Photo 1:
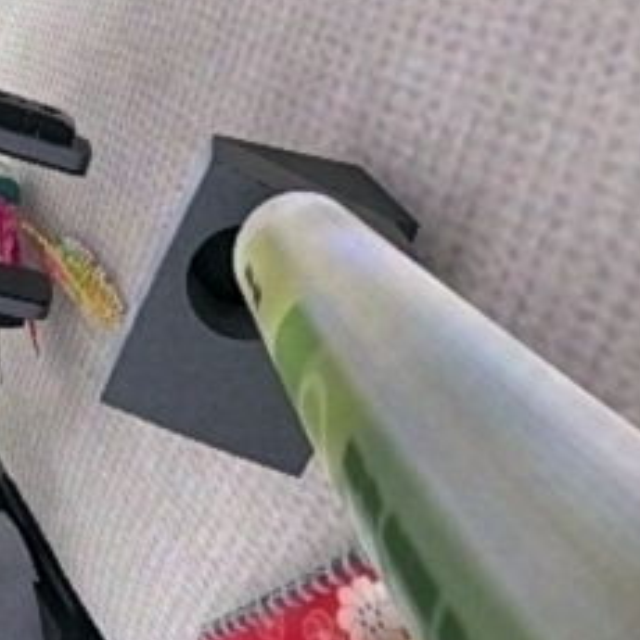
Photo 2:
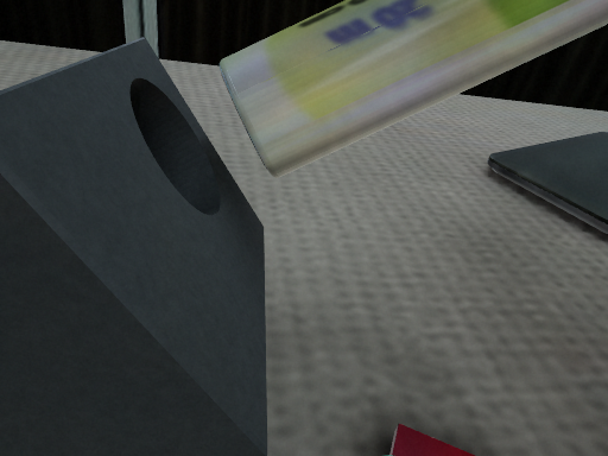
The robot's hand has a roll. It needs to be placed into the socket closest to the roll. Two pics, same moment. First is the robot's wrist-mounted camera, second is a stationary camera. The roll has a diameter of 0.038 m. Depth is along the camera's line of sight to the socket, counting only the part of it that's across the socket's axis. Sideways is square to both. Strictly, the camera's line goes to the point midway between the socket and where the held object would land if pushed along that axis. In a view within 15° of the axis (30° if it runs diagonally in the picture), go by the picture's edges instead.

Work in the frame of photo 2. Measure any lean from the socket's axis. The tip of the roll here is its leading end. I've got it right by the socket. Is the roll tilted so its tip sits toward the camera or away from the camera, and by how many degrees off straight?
Tip toward the camera, 6°
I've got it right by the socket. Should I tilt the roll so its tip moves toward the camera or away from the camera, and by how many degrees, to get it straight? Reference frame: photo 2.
Tip away from the camera, 6°
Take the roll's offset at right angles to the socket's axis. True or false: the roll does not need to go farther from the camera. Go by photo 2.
True
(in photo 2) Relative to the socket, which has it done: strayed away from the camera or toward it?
away
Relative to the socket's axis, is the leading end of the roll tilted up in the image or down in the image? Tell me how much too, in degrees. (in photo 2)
2° up
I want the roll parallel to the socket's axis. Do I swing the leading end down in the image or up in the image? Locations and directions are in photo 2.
down
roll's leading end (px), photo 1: (298, 255)
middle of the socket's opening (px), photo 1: (247, 284)
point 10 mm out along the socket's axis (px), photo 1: (249, 295)
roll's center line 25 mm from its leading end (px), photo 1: (317, 279)
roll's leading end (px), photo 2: (246, 123)
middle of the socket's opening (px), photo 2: (180, 148)
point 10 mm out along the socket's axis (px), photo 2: (213, 131)
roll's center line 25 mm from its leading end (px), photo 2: (320, 88)
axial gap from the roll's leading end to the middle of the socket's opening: 15 mm
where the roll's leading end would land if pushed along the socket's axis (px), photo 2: (202, 146)
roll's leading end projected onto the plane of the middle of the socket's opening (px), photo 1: (293, 239)
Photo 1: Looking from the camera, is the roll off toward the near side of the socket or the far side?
Near side
